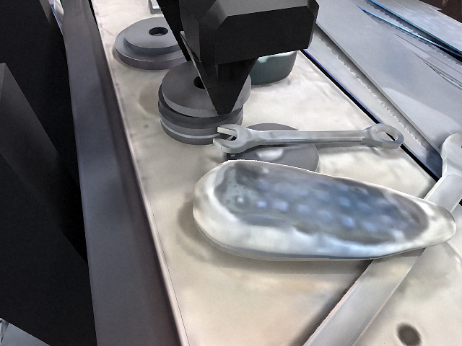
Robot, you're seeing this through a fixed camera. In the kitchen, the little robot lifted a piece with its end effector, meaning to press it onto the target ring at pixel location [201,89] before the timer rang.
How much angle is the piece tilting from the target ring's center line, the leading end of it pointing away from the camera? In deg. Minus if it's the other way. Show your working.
If it were straight, the piece would be seen about 55° from end-on
It's seen about 56° from end-on
Its back end leans 56 - 55 = 1° farther from the camera, so its leading end points closer to the camera
Answer: -1
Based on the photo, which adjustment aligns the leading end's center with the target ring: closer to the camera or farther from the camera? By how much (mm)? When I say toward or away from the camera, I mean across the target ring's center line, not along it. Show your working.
Leading end at (207, 89), target ring at (201, 89)
Gap along the axis ≈ 3.2 mm
Pushed straight on, it lands at (207, 92)
Its miss has a component of 2.9 px closer to the camera
Scale that way ≈ 0.69 px/mm
Offset = 2.9 / 0.69 = 4.2 mm
Answer: Farther, 4.2 mm
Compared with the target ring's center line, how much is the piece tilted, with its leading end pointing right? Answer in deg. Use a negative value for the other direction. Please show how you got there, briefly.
Leading end at (207, 89)
10 mm back along its center line: (206, 78)
If it were straight, that would be at (206, 78)
The difference has a component of 0.2 px left
At about 1.22 px/mm, that's 0.2 / 1.22 = 0.2 mm
Its back end leans asin(0.2 / 10) = 1° that way, so its leading end points right
Answer: 1
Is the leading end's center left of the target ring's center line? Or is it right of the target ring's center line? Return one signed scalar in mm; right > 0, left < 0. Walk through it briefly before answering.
Leading end at (207, 89), target ring at (201, 89)
Gap along the axis ≈ 3.2 mm
Pushed straight on, it lands at (207, 92)
Its miss has a component of 5.4 px right
Scale that way ≈ 1.17 px/mm
Offset = 5.4 / 1.17 = 4.6 mm
Answer: 4.6
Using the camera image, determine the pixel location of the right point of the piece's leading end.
(250, 86)
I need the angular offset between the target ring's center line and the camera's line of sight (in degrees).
55 deg
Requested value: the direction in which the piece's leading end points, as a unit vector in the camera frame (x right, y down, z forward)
[0.01, 0.65, 0.76]
